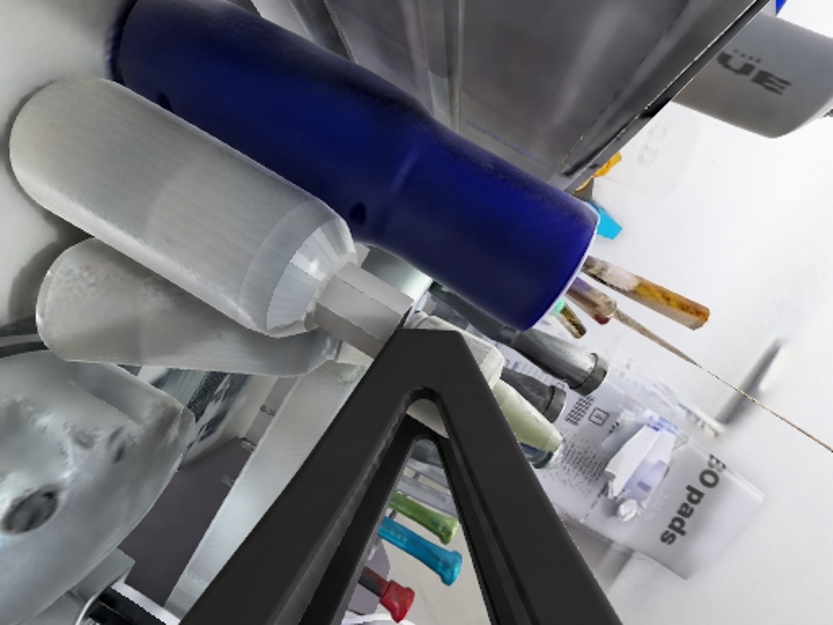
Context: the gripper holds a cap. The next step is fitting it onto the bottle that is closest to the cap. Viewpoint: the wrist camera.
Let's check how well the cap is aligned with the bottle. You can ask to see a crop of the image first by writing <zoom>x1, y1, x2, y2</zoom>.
<zoom>300, 200, 660, 560</zoom>
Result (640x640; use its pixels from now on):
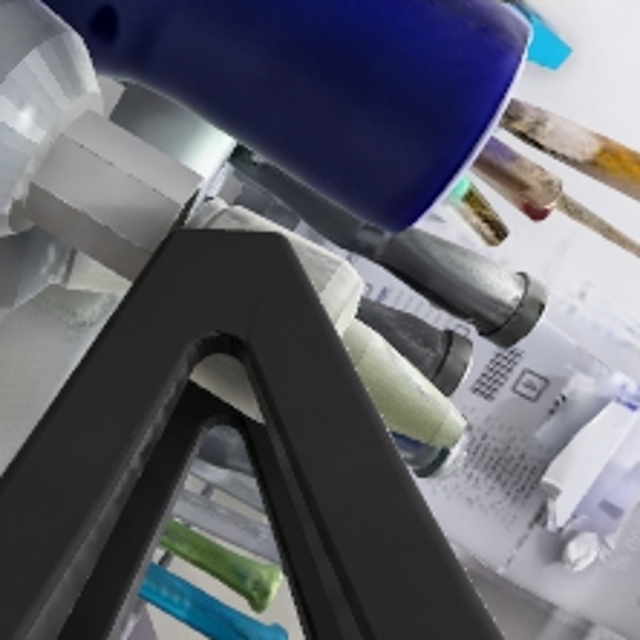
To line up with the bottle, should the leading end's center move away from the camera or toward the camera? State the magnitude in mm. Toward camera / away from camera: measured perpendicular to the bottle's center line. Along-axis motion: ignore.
Unclear from this view: somewhere between 8 mm toward and 11 mm away. A closer look or another angle would help.
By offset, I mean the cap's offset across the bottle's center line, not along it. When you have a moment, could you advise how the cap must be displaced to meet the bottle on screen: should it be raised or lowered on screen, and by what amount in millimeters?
Raised, 4 mm
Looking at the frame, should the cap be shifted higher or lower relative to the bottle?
Higher
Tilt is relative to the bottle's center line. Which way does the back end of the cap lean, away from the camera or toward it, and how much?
Toward the camera, 15 degrees.
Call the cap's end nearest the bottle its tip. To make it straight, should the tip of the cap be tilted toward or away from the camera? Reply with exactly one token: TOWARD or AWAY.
TOWARD
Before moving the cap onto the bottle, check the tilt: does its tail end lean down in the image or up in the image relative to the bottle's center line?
Up
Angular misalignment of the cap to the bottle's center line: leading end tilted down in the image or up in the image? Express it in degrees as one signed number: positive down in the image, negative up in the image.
2
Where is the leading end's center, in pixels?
[184, 273]
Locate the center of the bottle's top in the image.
[173, 232]
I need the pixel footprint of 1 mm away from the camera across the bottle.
0.7
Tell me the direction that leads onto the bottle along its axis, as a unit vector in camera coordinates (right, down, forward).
[-0.86, -0.51, 0.07]
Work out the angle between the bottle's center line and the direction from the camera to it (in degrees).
85
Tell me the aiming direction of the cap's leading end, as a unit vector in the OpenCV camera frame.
[-0.85, -0.43, 0.31]
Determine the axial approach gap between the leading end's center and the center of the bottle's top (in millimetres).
4
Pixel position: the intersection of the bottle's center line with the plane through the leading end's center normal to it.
[199, 247]
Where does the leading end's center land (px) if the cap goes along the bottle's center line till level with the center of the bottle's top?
[158, 257]
